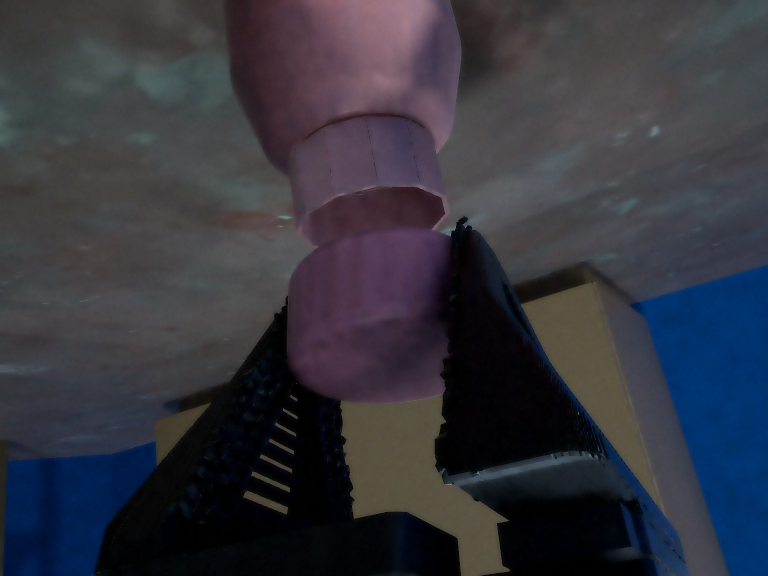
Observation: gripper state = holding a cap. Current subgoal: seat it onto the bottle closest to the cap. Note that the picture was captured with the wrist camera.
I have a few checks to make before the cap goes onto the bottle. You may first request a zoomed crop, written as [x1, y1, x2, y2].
[130, 70, 570, 510]
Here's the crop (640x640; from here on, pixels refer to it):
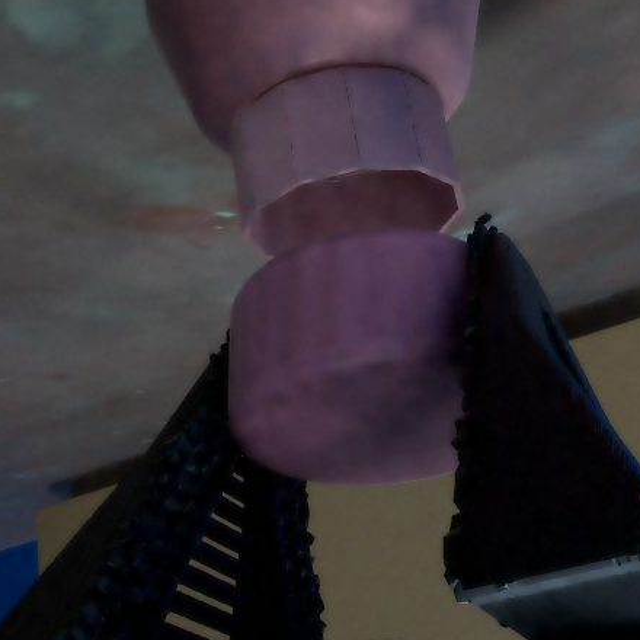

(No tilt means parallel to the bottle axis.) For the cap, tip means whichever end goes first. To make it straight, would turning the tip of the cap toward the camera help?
Yes

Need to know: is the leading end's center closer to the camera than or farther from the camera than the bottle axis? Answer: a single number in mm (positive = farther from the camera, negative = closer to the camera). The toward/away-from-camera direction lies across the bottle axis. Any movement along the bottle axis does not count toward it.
-12.5

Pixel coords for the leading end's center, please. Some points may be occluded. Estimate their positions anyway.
(373, 309)

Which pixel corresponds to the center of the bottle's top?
(355, 221)

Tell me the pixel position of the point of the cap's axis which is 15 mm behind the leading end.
(380, 379)

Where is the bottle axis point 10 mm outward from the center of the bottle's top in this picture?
(362, 264)

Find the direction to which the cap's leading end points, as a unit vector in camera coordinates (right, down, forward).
[-0.07, -0.84, 0.54]

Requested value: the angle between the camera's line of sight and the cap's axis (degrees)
57.0

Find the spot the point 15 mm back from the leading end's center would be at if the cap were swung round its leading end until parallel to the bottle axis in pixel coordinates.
(387, 385)

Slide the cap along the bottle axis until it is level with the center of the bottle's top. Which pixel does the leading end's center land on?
(353, 195)
